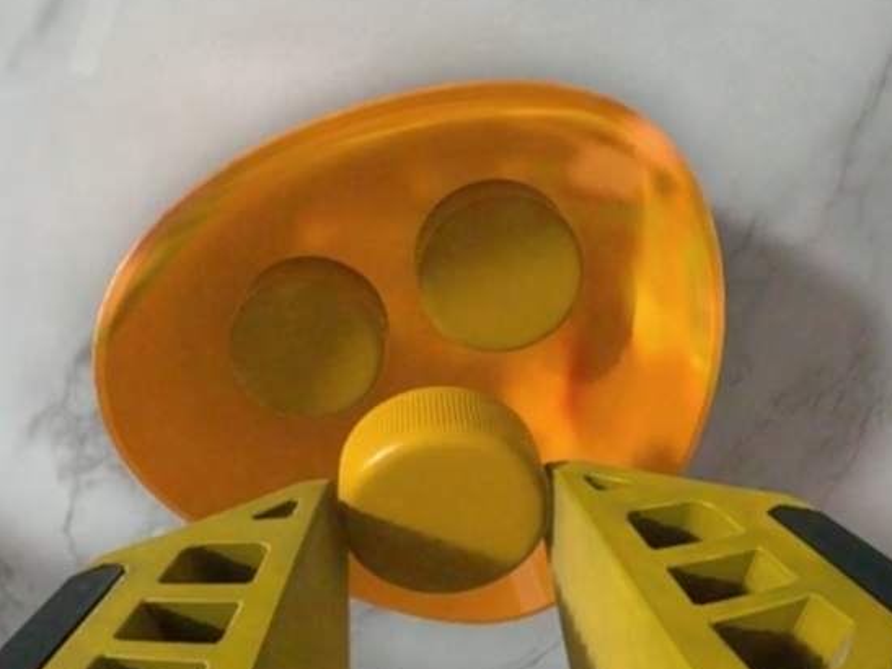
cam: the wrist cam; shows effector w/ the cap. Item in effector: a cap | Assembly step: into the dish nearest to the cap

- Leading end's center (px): [440, 474]
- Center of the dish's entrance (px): [434, 427]
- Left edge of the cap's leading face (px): [341, 482]
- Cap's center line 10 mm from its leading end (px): [445, 515]
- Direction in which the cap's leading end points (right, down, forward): [-0.06, -0.38, 0.92]
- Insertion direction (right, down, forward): [-0.06, -0.47, 0.88]
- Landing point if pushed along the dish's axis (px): [436, 432]
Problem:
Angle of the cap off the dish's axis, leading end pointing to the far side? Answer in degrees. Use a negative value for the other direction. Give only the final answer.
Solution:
6
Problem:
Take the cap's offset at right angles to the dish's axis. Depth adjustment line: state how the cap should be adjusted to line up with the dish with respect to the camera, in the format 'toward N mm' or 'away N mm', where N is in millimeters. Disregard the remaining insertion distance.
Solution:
toward 1.0 mm
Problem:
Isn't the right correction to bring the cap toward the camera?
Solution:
Yes
